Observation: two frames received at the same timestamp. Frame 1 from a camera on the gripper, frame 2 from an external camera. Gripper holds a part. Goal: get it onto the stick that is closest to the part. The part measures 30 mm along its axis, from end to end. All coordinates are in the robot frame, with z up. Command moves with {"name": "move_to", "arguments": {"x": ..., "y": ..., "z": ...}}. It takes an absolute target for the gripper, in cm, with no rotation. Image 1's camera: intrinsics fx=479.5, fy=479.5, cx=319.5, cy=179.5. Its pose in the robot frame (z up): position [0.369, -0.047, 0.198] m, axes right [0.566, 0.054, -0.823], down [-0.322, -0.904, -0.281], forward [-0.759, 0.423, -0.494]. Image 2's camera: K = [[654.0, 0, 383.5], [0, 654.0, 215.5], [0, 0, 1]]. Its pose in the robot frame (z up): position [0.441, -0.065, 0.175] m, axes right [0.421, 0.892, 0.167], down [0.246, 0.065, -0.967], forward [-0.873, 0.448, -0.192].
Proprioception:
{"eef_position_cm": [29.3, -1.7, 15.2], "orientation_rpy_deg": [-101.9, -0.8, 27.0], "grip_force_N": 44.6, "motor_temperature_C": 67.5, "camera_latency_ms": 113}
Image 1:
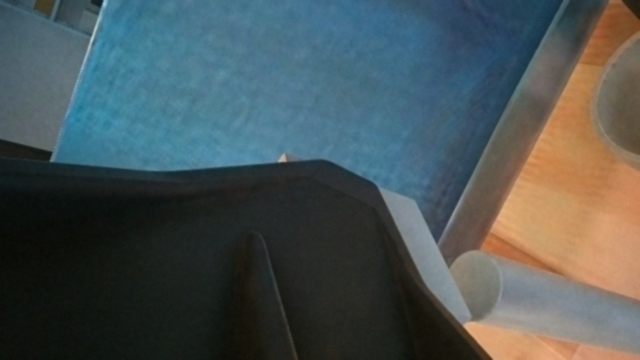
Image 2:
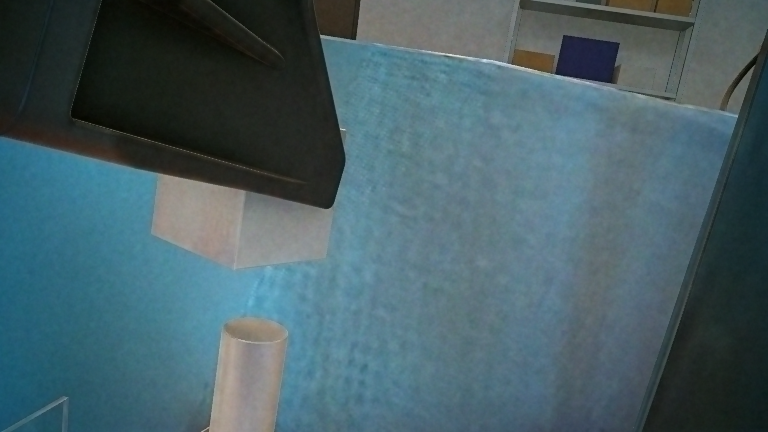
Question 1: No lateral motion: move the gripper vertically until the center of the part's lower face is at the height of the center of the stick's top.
{"name": "move_to", "arguments": {"x": 29.3, "y": -1.7, "z": 13.4}}
